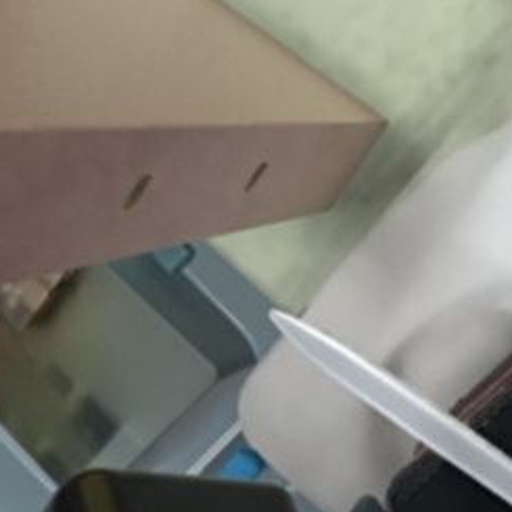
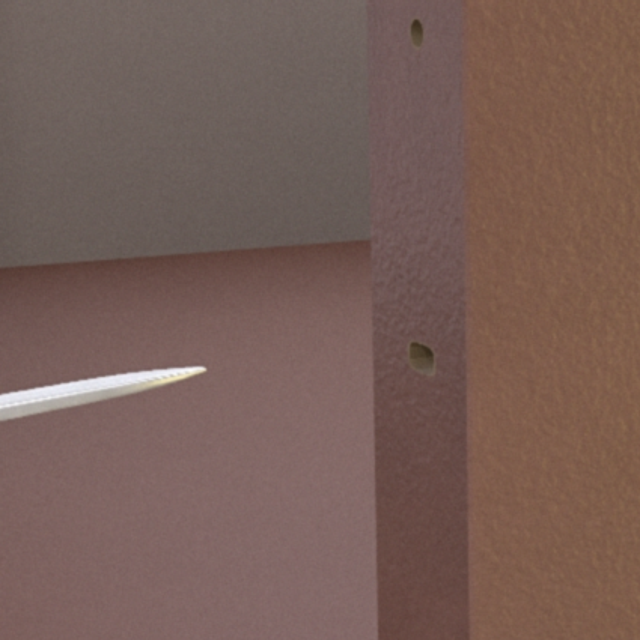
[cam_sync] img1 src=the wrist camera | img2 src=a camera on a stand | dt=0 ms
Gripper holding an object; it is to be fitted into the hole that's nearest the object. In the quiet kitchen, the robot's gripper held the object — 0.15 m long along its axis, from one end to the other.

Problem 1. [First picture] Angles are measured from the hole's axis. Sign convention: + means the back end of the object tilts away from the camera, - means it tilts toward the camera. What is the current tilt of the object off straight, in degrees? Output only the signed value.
+5

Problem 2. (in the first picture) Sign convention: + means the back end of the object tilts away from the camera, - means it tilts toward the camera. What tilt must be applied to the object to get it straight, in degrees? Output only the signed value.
-5
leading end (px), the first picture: (270, 311)
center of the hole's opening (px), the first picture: (137, 192)
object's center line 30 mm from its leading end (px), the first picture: (438, 429)
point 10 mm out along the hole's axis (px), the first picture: (192, 231)
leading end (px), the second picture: (205, 369)
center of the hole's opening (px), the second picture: (421, 358)
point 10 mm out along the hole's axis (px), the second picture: (343, 367)
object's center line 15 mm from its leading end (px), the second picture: (83, 392)
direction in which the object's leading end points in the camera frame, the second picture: [0.94, -0.18, 0.28]
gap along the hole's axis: 0.0262 m
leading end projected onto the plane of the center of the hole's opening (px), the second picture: (412, 345)
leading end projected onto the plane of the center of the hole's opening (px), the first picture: (123, 206)
